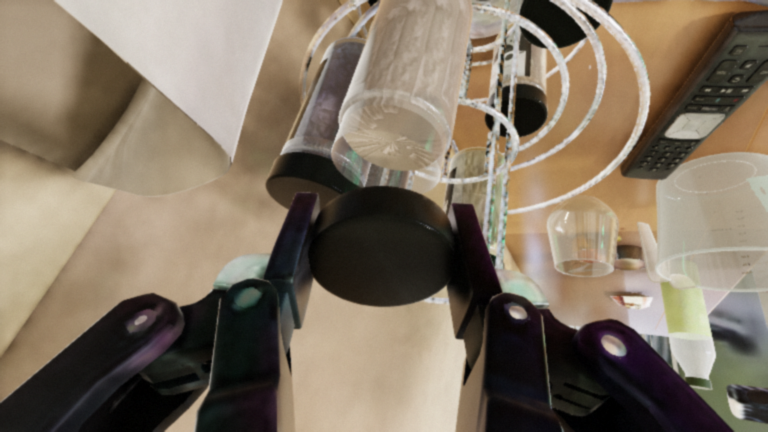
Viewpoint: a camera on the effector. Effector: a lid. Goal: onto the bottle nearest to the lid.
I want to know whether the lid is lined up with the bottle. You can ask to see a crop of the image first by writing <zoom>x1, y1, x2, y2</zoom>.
<zoom>250, 20, 540, 310</zoom>
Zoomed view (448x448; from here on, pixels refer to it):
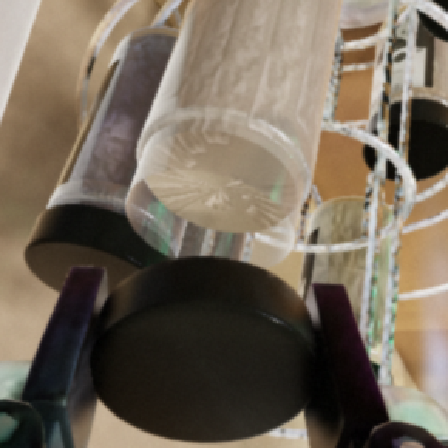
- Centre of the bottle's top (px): (219, 188)
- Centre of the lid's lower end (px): (205, 338)
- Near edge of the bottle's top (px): (231, 133)
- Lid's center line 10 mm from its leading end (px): (203, 375)
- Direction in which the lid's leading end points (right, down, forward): [0.02, -0.70, 0.72]
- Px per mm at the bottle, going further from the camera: 2.6
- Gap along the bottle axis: 37.4 mm
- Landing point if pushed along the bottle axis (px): (238, 198)

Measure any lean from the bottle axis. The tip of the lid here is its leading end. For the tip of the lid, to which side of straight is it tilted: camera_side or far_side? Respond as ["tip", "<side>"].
["tip", "far_side"]

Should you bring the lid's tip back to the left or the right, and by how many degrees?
The right, 8°

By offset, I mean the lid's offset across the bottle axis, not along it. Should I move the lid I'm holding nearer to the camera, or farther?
I should move it nearer.

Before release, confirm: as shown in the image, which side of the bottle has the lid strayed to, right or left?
Right
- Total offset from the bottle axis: 5.5 mm
